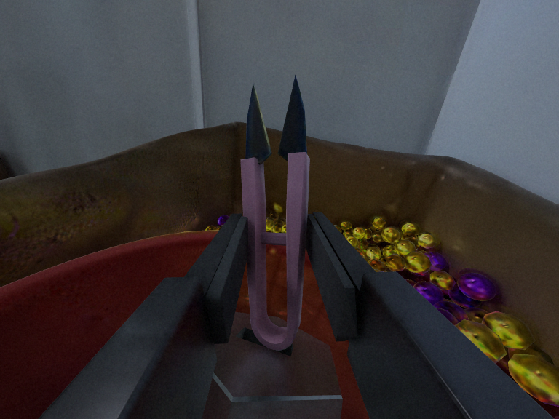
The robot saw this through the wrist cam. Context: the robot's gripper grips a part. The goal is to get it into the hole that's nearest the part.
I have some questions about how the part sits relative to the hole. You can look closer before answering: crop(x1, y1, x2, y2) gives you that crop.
crop(140, 90, 460, 410)
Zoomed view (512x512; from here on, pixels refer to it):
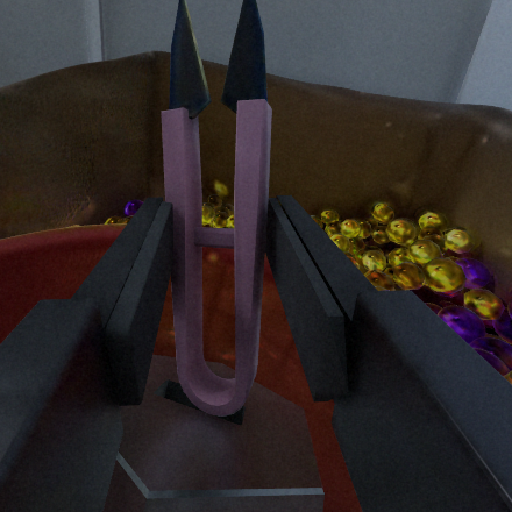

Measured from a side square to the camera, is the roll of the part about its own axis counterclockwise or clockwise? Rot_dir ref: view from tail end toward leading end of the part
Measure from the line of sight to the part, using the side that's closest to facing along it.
clockwise

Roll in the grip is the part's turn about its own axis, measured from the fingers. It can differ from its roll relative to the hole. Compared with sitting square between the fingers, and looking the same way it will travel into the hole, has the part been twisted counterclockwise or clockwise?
clockwise

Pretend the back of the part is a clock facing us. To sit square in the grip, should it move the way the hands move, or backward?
It should move backward, 22°.

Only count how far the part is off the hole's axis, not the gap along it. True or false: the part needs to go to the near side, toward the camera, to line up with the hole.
False

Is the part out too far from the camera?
No

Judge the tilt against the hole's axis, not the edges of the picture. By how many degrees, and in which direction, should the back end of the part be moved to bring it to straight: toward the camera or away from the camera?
16°, away from the camera

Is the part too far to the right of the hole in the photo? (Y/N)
Y

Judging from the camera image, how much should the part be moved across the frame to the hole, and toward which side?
4.7 mm toward the left

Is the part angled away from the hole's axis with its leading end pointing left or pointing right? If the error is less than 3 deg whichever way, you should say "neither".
right

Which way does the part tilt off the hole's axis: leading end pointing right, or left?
right

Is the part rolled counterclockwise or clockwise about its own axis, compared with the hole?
clockwise

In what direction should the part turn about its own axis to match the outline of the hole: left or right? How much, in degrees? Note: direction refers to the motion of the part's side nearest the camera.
right, 9 deg

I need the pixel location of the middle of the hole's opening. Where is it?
(200, 400)

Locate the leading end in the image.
(218, 402)

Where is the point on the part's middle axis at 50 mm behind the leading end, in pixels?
(216, 212)

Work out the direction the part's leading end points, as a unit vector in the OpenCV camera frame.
[0.01, 1.00, 0.01]

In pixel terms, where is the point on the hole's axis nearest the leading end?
(202, 392)

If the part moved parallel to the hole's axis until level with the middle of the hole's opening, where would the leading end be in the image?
(216, 410)

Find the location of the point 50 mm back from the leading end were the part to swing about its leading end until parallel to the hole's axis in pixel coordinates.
(255, 218)
